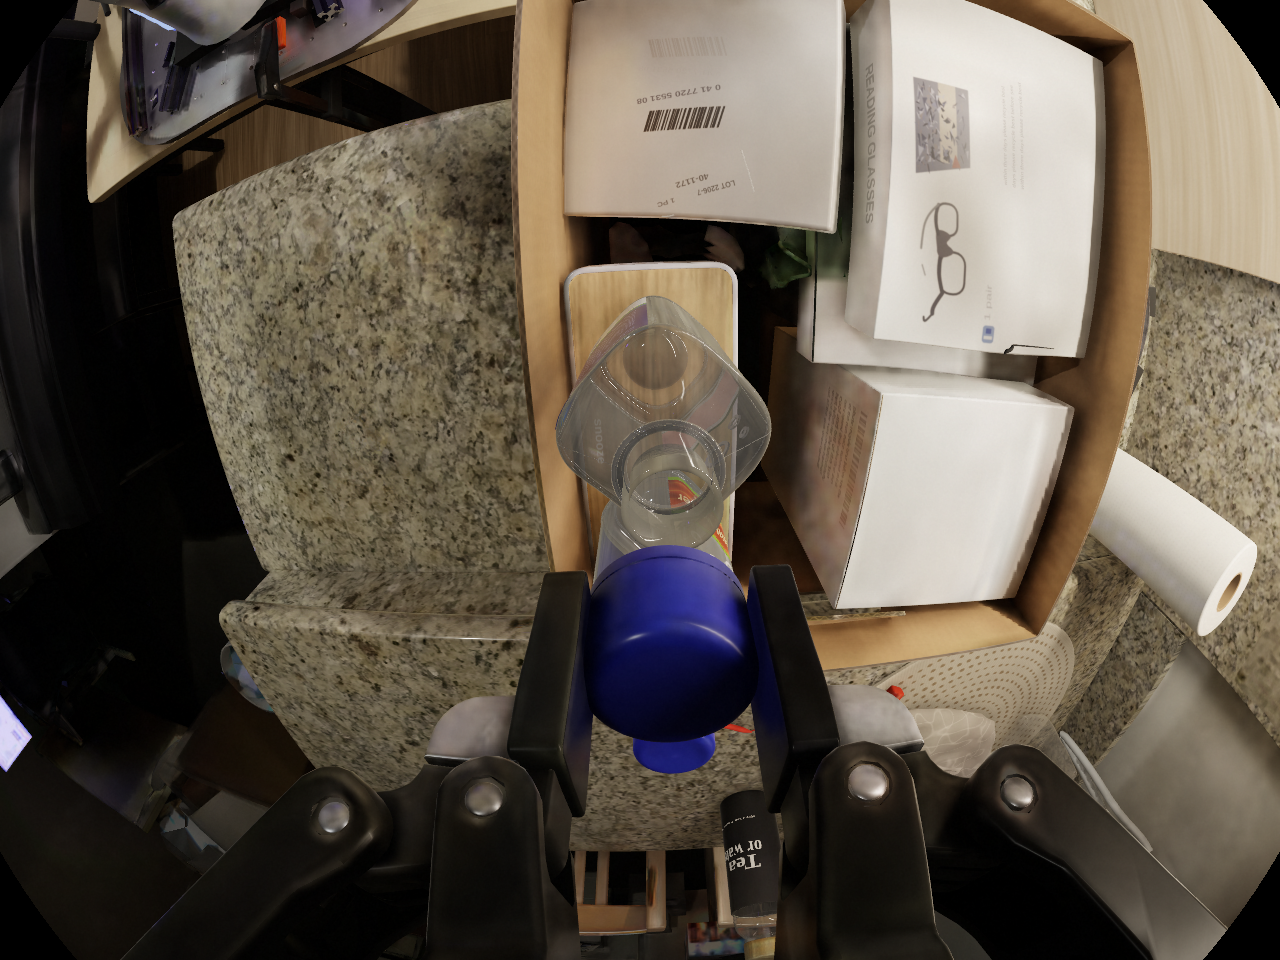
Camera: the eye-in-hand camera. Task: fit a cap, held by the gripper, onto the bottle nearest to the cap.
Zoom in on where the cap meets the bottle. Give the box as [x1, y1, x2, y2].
[440, 360, 780, 700]
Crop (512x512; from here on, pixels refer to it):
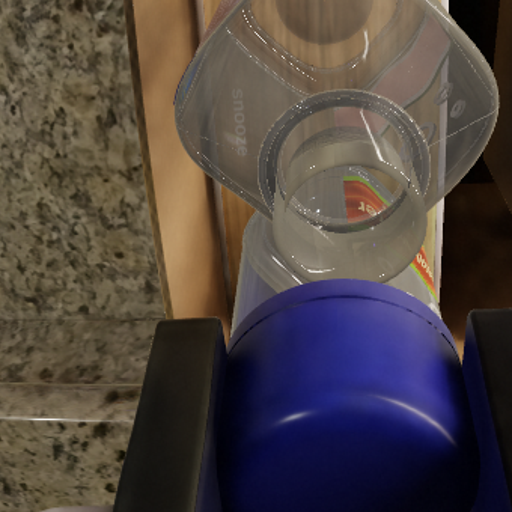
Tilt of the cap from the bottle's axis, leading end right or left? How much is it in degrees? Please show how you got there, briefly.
Leading end at [341, 378]
20 mm back along its center line: [345, 492]
If it were straight, that would be at [347, 495]
The difference has a component of 2.6 px left
At about 9.3 px/mm, that's 2.6 / 9.3 = 0.3 mm
Its rear end leans asin(0.3 / 20) = 1° that way, so its leading end points right
=> Right, 1°
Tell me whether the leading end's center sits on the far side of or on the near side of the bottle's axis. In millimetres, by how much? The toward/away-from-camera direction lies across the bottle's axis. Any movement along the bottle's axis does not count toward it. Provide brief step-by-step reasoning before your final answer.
Leading end at [341, 378], bottle at [350, 226]
Gap along the axis ≈ 33.2 mm
Pushed straight on, it lands at [332, 247]
Its miss has a component of 19.2 px to the far side
Scale that way ≈ 5.31 px/mm
Offset = 19.2 / 5.31 = 3.6 mm
=> Far side, 3.6 mm
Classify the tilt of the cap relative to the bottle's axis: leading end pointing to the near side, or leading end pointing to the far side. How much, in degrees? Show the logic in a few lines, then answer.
Leading end at [341, 378]
20 mm back along its center line: [345, 492]
If it were straight, that would be at [347, 495]
The difference has a component of 3.3 px to the near side
At about 5.94 px/mm, that's 3.3 / 5.94 = 0.6 mm
Its rear end leans asin(0.6 / 20) = 2° that way, so its leading end points to the far side
=> Far side, 2°
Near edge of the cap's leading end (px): [331, 277]
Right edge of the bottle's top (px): [428, 219]
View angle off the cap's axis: 39°
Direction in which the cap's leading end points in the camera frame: [0.02, -0.41, 0.91]
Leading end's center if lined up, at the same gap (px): [363, 354]
